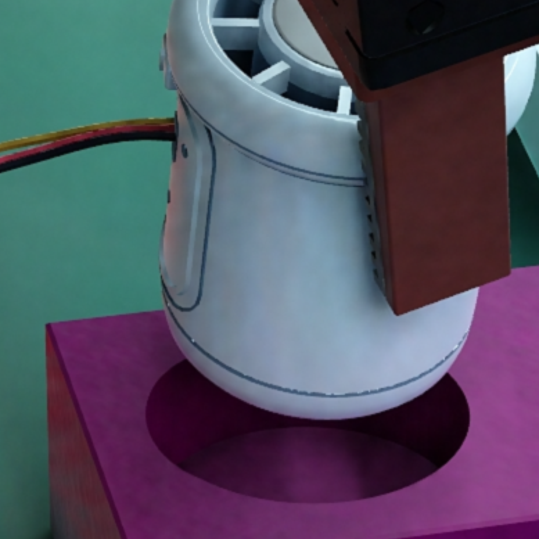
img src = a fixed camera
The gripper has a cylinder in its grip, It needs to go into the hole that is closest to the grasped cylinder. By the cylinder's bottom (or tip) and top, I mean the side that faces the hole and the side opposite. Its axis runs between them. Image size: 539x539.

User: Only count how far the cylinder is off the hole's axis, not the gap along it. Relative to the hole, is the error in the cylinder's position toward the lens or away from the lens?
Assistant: Away from the lens

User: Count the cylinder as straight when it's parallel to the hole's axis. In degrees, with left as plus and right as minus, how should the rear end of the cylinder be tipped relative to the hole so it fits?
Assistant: +5°

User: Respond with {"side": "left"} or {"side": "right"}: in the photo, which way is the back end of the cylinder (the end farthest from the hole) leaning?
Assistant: {"side": "right"}

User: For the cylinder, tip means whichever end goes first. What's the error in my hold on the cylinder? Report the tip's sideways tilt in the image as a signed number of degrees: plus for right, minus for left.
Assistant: -5°

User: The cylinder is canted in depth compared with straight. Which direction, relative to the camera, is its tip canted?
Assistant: Away from the camera

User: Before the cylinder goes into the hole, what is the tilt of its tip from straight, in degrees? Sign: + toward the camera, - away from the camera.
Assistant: -12°

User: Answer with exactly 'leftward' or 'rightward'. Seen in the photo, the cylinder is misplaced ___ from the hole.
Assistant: rightward

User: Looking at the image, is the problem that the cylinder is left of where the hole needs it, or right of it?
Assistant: It's right of it.

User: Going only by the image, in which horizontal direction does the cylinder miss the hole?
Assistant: Rightward
